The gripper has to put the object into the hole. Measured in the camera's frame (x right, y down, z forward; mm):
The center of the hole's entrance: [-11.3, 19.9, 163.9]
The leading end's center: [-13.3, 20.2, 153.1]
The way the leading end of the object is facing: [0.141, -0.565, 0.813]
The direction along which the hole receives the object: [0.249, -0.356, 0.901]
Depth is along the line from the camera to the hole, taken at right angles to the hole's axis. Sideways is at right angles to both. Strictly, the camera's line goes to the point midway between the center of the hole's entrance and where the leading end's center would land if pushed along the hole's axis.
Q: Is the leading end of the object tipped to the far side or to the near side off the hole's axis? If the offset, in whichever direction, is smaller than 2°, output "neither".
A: near side
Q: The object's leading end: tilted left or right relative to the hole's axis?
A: left
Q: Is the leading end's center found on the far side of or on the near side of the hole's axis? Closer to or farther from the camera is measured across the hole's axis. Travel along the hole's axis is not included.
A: near side
